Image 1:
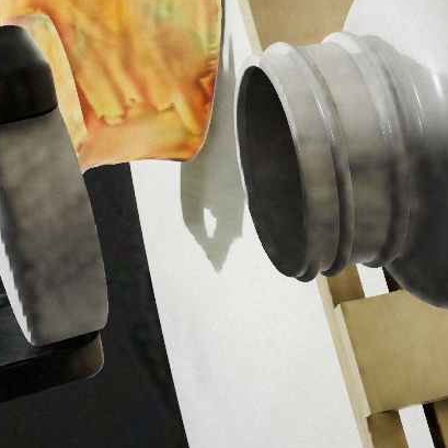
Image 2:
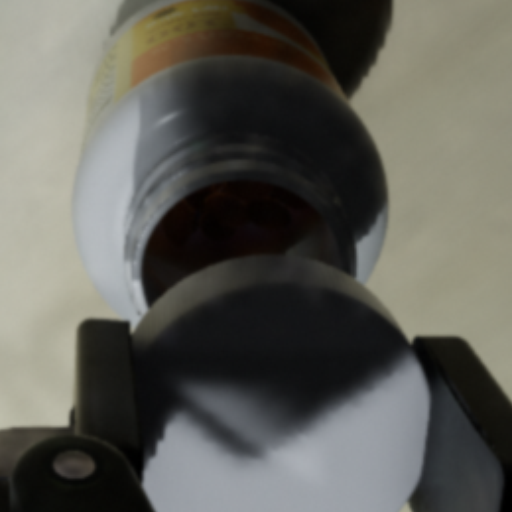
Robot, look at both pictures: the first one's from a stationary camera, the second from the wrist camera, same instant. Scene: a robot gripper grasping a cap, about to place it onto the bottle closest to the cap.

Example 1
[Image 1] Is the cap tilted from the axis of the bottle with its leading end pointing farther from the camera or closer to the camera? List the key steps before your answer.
If it were straight, the cap would be seen about 83° from end-on
It's seen about 81° from end-on
Its tail end leans 83 - 81 = 2° closer to the camera, so its leading end points farther from the camera
Answer: farther
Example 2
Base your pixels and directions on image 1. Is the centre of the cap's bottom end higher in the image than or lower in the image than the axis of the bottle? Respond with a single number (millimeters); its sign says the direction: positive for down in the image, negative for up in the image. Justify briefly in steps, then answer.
Leading end at (66, 200), bottle at (267, 167)
Gap along the axis ≈ 31.3 mm
Pushed straight on, it lands at (259, 164)
Its miss has a component of 4.8 px up in the image
Scale that way ≈ 6.39 px/mm
Offset = 4.8 / 6.39 = 0.8 mm
Answer: -0.8
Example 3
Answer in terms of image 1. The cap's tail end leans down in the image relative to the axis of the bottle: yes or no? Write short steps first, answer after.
Leading end at (66, 200)
10 mm back along its center line: (2, 217)
If it were straight, that would be at (1, 213)
The difference has a component of 4.5 px down in the image
At about 6.65 px/mm, that's 4.5 / 6.65 = 0.7 mm
Its tail end leans asin(0.7 / 10) = 4° that way, so its leading end points up in the image
Answer: yes
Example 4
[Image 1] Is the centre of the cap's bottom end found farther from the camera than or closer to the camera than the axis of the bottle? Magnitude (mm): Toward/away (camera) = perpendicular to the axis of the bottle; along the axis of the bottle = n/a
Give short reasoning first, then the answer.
Image 1: leading end at (66, 200), bottle at (267, 167)
Image 2: leading end at (264, 395), bottle at (241, 274)
Let g be the gap along the axis, d the offset away from image 1's camera, and s the offset downward in image 1
s ≈ -0.8 mm
In image 1 it looks 31.2 mm out along the axis: 0.96 g + 0.28 d = 31.2
In image 2 it looks 16.5 mm out along the axis: 0.41 g + 0.9 d - 0.17 s = 16.5
Solving: g = 31.4 mm, d = 3.9 mm
Answer: 3.9 mm farther
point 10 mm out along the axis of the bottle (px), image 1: (206, 179)
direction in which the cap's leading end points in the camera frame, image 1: [0.93, -0.27, 0.26]
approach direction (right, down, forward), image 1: [0.95, -0.20, 0.23]
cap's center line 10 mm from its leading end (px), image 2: (275, 429)
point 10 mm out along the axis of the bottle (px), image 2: (246, 301)
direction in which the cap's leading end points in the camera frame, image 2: [-0.02, -0.25, 0.97]
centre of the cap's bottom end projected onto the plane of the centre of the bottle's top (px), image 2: (246, 298)
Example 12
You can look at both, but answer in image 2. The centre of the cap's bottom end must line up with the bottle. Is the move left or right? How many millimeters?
0.0 mm
